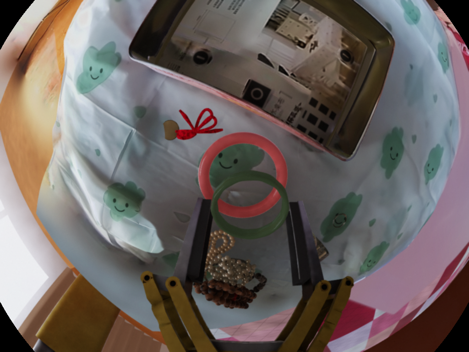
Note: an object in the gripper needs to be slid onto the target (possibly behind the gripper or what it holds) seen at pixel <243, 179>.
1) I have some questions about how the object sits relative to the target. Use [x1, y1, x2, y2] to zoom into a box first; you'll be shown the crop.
[150, 80, 360, 290]
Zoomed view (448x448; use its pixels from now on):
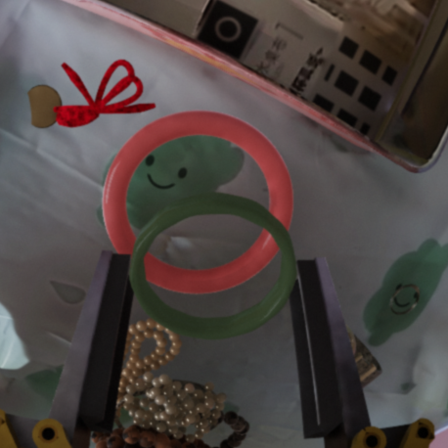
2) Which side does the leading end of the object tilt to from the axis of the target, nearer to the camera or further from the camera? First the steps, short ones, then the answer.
If it were straight, the object would be seen about 27° from end-on
It's seen about 34° from end-on
Its rear end leans 34 - 27 = 7° further from the camera, so its leading end points nearer to the camera
So: nearer
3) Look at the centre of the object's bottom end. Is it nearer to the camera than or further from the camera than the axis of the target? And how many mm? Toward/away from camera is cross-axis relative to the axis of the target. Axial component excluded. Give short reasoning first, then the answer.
Leading end at [212, 264], target at [199, 211]
Gap along the axis ≈ 7.4 mm
Pushed straight on, it lands at [211, 256]
Its miss has a component of 46.3 px further from the camera
Scale that way ≈ 2.11 px/mm
Offset = 46.3 / 2.11 = 21.9 mm
So: 21.9 mm further
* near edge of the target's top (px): [183, 116]
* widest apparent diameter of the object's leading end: 157 px
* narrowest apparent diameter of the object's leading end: 131 px
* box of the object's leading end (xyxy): [133, 190, 290, 322]
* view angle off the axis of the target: 19°
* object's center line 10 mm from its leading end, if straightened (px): [214, 275]
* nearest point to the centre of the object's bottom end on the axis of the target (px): [200, 217]
